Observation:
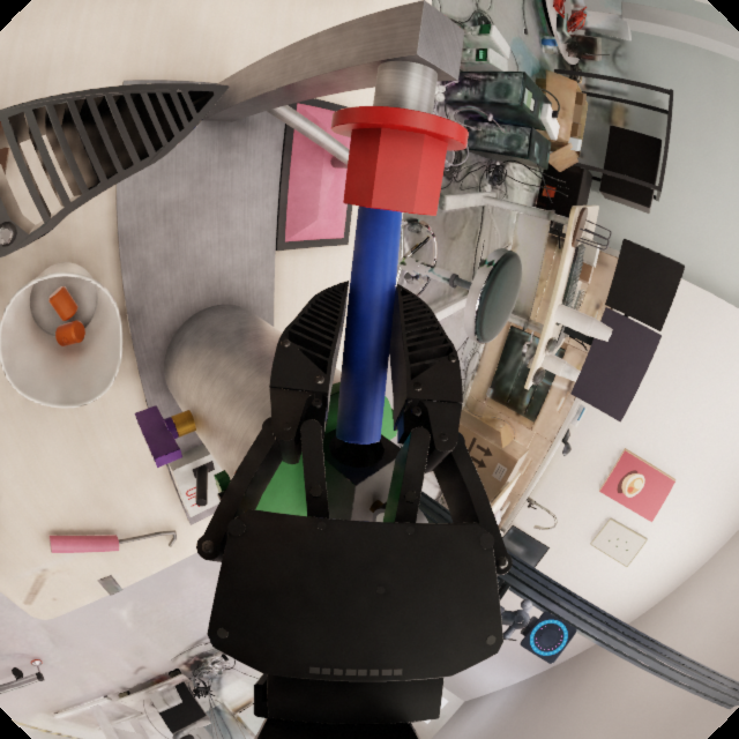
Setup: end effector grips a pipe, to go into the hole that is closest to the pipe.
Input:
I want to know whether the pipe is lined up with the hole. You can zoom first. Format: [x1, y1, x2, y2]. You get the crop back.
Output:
[220, 250, 480, 510]
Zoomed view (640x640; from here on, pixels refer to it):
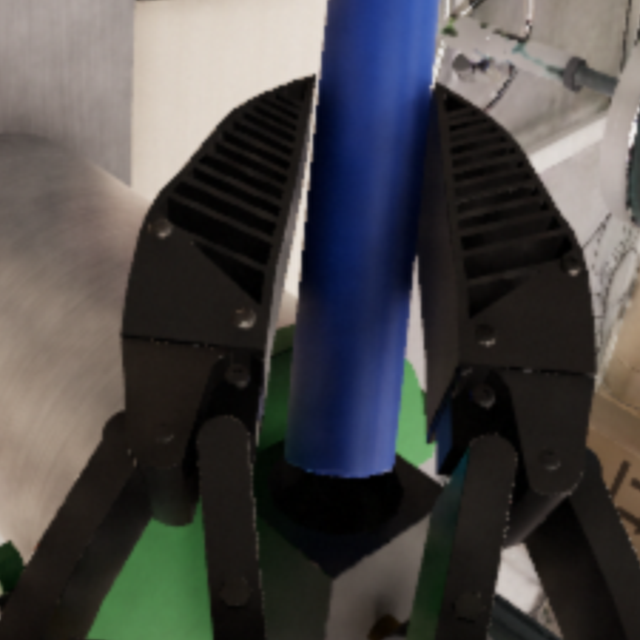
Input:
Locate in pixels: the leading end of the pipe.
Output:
[337, 462]
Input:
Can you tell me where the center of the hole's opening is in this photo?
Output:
[335, 485]
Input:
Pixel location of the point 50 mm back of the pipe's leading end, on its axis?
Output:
[361, 217]
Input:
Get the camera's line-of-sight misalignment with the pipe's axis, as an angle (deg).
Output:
74.2°
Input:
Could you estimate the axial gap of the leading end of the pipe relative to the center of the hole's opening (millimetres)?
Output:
11 mm
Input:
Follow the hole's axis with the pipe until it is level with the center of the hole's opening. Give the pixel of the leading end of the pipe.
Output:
[332, 499]
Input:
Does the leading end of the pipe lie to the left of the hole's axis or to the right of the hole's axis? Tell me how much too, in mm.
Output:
0 mm
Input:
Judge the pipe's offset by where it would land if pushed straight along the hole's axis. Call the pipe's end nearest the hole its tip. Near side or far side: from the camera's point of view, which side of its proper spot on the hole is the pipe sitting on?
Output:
Near side
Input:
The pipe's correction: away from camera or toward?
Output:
Away from the camera.
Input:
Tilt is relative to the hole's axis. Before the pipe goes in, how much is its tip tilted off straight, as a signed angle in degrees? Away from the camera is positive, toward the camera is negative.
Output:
-26.1°
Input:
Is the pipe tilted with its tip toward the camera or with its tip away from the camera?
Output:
It's tilted 26.1° with its tip toward the camera.
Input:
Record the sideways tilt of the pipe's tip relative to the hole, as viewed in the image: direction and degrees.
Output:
Right, 2.5°
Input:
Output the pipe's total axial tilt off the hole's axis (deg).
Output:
26.2°
